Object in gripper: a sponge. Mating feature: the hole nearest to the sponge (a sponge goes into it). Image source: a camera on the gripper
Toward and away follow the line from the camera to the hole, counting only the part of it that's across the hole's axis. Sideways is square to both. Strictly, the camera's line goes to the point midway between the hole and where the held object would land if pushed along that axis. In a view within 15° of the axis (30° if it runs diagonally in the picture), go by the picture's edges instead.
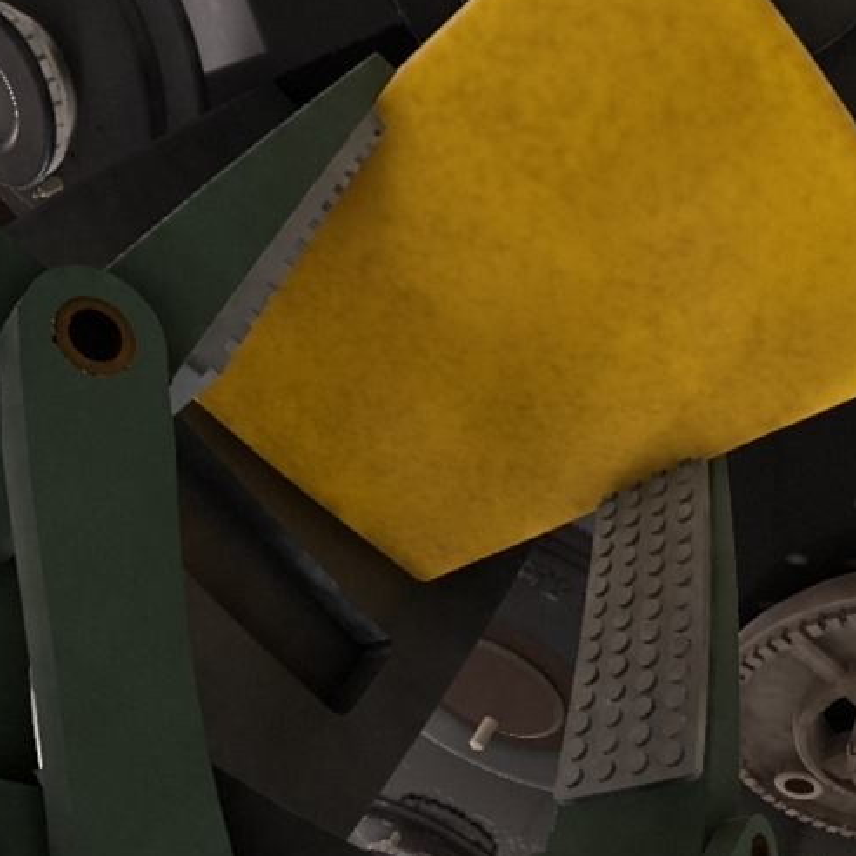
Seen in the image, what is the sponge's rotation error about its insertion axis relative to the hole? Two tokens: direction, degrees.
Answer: anticlockwise 12
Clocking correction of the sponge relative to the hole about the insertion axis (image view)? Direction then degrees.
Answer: CW 12 deg
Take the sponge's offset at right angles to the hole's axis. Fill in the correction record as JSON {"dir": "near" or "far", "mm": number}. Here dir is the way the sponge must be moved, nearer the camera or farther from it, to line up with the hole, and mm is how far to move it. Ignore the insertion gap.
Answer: {"dir": "near", "mm": 23.2}
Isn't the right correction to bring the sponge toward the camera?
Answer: Yes
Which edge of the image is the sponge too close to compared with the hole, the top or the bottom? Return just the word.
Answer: top
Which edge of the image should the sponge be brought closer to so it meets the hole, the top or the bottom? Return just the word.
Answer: bottom
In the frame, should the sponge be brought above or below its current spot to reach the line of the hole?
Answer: Below
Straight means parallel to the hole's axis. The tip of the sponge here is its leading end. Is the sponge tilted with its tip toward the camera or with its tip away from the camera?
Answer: It's tilted 8° with its tip toward the camera.
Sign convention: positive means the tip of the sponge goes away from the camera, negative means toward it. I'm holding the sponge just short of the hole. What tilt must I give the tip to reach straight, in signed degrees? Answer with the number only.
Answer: 8
